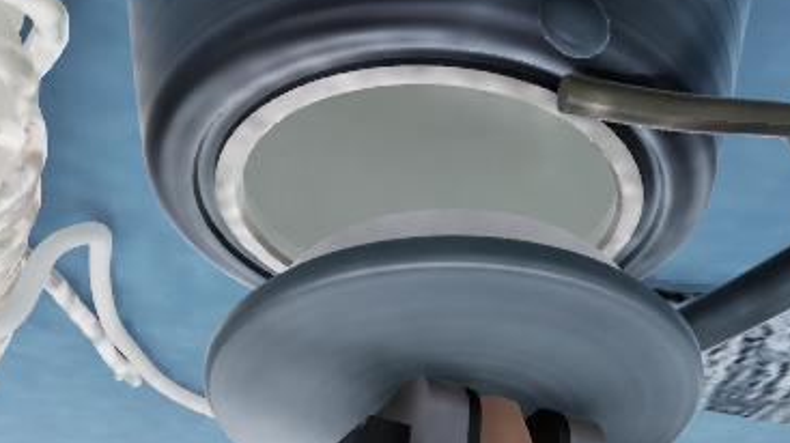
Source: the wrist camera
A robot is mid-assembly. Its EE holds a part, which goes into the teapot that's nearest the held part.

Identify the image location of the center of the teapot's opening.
[428, 215]

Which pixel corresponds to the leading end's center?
[452, 329]

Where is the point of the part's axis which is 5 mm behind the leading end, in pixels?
[452, 361]

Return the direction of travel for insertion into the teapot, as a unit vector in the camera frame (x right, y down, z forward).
[0.03, -0.92, 0.39]

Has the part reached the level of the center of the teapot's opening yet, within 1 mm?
no

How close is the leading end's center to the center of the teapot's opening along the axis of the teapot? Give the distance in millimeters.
19 mm

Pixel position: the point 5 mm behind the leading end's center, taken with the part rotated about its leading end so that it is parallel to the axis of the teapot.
[451, 363]

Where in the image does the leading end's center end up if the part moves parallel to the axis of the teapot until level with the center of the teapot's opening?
[456, 207]

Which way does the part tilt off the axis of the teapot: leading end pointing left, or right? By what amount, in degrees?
left, 1°

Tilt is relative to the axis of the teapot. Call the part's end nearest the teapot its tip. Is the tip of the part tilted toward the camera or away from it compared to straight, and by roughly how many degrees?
Away from the camera, 7°

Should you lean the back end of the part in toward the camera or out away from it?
away

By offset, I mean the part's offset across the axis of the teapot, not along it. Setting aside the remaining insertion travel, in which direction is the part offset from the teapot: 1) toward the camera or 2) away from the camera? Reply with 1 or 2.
1

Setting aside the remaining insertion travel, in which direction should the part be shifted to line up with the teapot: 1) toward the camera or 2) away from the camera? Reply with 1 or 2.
2
